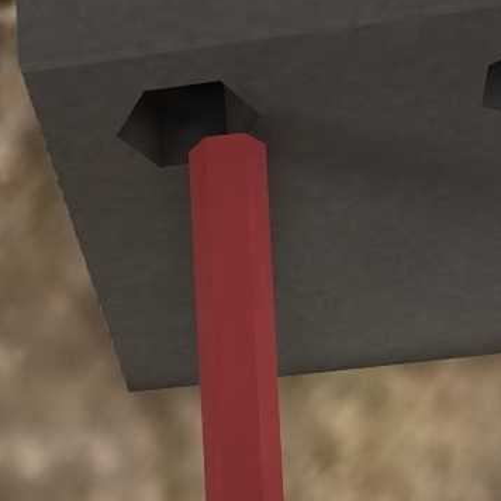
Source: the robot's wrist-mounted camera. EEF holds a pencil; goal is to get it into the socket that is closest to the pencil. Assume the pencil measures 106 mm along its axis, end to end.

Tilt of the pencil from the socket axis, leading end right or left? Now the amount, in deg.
Right, 1.2°

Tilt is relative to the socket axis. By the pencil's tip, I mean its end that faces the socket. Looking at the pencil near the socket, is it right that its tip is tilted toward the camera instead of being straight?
Yes

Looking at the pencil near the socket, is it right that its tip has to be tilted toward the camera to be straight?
No

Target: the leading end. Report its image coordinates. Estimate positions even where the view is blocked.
[226, 148]

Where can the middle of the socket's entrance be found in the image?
[188, 126]

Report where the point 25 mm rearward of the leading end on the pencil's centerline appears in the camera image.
[242, 465]

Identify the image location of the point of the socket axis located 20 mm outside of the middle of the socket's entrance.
[204, 362]

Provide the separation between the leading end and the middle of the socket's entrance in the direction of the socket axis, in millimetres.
2.2 mm

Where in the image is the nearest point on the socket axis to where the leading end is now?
[190, 150]

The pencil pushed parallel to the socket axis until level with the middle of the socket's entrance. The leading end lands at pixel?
[225, 123]

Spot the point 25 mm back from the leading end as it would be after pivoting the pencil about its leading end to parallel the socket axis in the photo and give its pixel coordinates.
[249, 449]
